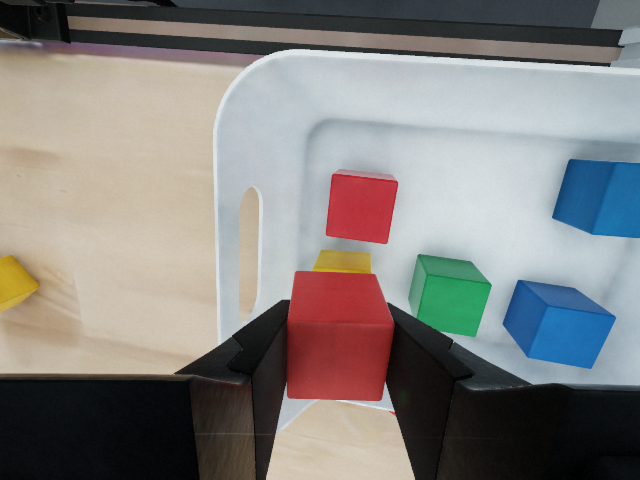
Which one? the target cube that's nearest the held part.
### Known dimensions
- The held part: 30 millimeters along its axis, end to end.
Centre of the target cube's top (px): (340, 296)
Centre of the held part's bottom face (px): (333, 305)
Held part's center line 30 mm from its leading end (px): (337, 364)
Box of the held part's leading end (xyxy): [293, 269, 376, 338]
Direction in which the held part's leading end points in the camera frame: [-0.01, -0.37, 0.93]
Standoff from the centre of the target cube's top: 36 mm
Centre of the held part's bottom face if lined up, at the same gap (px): (332, 339)
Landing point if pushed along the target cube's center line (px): (341, 268)
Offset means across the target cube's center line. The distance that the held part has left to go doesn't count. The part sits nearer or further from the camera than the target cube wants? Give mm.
Nearer, 15 mm.
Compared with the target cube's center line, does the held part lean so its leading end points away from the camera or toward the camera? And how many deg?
Toward, 3°
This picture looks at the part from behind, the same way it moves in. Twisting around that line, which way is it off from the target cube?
Clockwise.
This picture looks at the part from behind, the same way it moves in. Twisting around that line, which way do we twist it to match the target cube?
Counterclockwise.
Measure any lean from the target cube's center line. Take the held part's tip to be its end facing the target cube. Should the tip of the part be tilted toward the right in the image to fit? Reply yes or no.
yes
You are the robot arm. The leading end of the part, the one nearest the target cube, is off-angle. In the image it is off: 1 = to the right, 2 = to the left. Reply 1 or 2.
2
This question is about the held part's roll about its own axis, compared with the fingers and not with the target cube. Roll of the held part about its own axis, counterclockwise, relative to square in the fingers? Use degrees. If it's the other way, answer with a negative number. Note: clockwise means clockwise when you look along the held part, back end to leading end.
-1
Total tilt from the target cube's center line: 10°
